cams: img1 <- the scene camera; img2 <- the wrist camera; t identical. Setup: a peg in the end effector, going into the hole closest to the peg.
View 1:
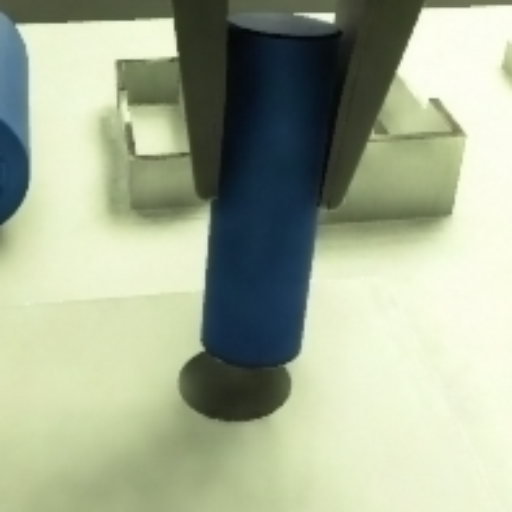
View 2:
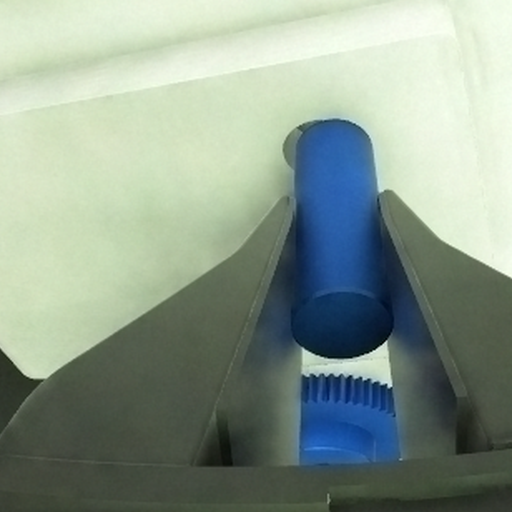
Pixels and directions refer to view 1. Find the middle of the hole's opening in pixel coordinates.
(234, 381)
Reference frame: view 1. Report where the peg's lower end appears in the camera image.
(250, 344)
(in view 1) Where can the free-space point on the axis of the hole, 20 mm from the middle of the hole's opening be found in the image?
(237, 276)
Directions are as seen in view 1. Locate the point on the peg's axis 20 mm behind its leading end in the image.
(263, 226)
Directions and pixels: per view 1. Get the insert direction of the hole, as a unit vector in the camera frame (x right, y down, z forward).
[-0.02, 0.81, 0.59]
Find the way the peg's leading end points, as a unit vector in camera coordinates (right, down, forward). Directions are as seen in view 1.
[-0.08, 0.90, 0.44]
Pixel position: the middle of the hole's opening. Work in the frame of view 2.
(324, 152)
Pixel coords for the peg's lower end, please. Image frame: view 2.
(334, 151)
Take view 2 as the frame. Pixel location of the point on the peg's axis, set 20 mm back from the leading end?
(337, 211)
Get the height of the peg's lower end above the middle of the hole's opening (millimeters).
4.2
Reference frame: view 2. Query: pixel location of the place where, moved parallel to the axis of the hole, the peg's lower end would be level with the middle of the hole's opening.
(334, 137)
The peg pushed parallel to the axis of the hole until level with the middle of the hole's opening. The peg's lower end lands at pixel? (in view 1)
(249, 364)
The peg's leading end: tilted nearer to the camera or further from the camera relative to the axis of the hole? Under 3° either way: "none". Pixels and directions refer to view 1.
Nearer
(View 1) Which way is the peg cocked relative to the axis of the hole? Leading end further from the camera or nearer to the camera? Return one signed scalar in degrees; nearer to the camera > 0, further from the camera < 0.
+10
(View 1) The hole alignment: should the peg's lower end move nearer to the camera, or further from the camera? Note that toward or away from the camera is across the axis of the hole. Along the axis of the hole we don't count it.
Nearer
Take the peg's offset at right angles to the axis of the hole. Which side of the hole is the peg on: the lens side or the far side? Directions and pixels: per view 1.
the far side
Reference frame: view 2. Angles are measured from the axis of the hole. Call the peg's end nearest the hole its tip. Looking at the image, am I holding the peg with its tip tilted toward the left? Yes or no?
Yes
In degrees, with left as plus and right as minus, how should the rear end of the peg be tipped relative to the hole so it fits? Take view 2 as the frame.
+2°
